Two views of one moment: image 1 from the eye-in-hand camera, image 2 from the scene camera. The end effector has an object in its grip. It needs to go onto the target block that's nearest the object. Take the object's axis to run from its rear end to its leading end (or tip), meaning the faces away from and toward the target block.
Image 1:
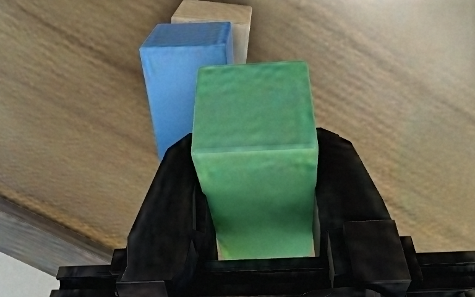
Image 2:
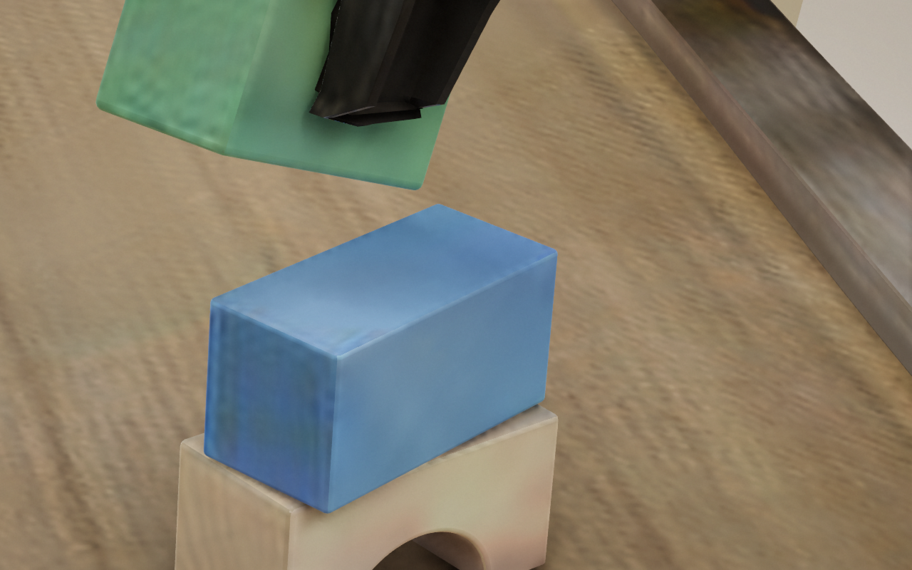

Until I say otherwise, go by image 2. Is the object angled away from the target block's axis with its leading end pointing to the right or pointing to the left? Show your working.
Leading end at [260, 151]
20 mm back along its center line: [295, 35]
If it were straight, that would be at [266, 39]
The difference has a component of 28.1 px to the right
At about 6.1 px/mm, that's 28.1 / 6.1 = 4.6 mm
Its rear end leans asin(4.6 / 20) = 13° that way, so its leading end points to the left
Answer: Left

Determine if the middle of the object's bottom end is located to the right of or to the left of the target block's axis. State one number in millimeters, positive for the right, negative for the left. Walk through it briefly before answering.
Leading end at [260, 151], target block at [387, 273]
Gap along the axis ≈ 16.1 mm
Pushed straight on, it lands at [256, 239]
Its miss has a component of 133.5 px to the left
Scale that way ≈ 6.02 px/mm
Offset = 133.5 / 6.02 = 22.2 mm
Answer: -22.2

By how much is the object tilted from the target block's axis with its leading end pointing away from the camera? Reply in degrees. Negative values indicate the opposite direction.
-19

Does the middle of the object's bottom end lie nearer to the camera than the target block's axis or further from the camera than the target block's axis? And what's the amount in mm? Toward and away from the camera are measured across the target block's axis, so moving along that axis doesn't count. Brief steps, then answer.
Image 2: leading end at [260, 151], target block at [387, 273]
Image 1: leading end at [258, 130], target block at [192, 126]
Let g be the gap along the axis, d the offset away from image 2's camera, and s the offset to the right in image 2
s ≈ -22.2 mm
In image 2 it looks 18.8 mm out along the axis: 0.91 g + 0.42 d + 0.01 s = 18.8
In image 1 it looks 19.9 mm across the axis (right is positive): 0.87 d - 0.49 s = 19.9
Solving: g = 16.1 mm, d = 10.4 mm
Answer: Further, 10.4 mm
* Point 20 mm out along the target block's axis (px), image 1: [183, 155]
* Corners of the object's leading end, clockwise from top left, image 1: [196, 64], [307, 56], [304, 179], [223, 183]
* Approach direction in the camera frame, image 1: [0.05, -0.50, 0.87]
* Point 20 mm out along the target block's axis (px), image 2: [395, 162]
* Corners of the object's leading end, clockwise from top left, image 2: [87, 106], [294, 146], [425, 194], [224, 157]
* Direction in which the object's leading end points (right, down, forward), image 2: [-0.29, 0.95, 0.10]
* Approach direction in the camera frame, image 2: [-0.07, 0.90, 0.43]
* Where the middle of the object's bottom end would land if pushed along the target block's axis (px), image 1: [259, 108]

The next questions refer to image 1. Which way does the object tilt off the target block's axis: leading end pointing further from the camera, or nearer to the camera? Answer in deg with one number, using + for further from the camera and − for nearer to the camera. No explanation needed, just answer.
-22

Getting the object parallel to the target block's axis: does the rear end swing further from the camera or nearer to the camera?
Nearer

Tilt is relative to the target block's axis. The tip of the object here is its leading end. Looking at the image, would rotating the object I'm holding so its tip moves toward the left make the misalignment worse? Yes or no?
Yes
